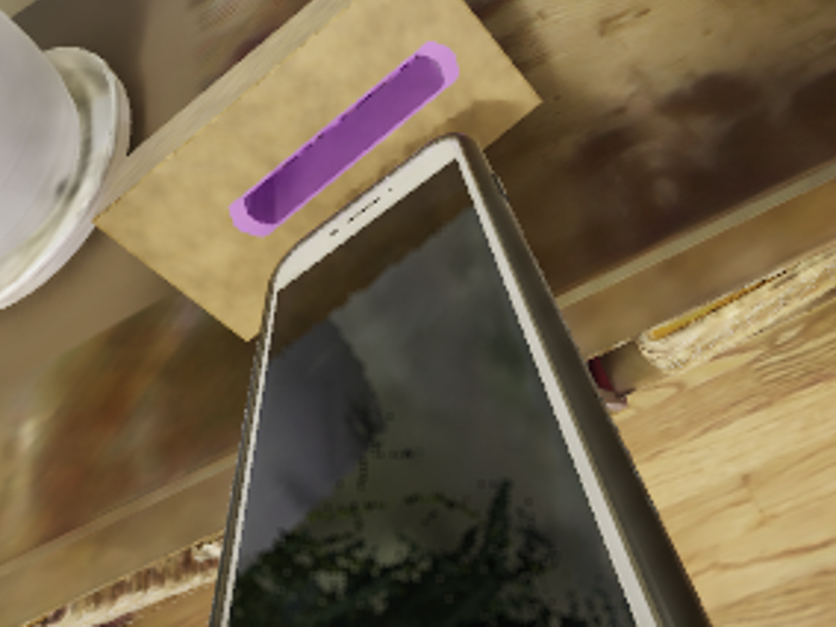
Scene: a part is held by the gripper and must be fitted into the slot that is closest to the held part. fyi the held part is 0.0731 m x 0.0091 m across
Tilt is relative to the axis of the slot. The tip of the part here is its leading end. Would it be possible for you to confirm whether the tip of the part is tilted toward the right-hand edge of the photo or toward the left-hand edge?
It is tilted toward the right-hand edge.
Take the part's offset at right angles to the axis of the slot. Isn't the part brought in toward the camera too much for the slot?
No
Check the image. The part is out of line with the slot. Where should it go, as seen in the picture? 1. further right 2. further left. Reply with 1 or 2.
2
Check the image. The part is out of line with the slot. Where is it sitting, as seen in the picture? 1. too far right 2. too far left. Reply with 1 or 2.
1
